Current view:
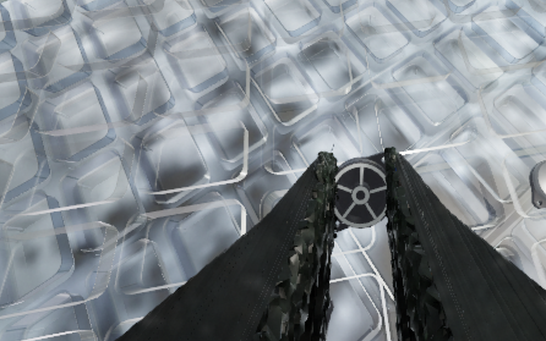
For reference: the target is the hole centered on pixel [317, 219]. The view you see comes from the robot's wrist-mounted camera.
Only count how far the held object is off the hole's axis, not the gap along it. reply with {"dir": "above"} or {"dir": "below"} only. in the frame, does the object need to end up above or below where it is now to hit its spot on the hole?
{"dir": "below"}
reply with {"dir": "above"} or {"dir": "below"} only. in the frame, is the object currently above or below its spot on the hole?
{"dir": "above"}
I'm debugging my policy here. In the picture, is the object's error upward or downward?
Upward
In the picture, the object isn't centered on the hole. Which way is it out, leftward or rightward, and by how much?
Rightward, 17.1 mm
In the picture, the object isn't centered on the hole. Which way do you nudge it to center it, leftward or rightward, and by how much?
Leftward, 17.1 mm
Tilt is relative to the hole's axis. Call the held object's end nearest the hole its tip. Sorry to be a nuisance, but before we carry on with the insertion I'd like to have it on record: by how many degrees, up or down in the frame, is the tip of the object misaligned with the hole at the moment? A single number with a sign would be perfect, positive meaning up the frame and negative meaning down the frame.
+23°
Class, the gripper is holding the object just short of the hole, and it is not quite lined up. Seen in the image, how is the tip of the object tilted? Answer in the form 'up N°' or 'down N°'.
up 23°
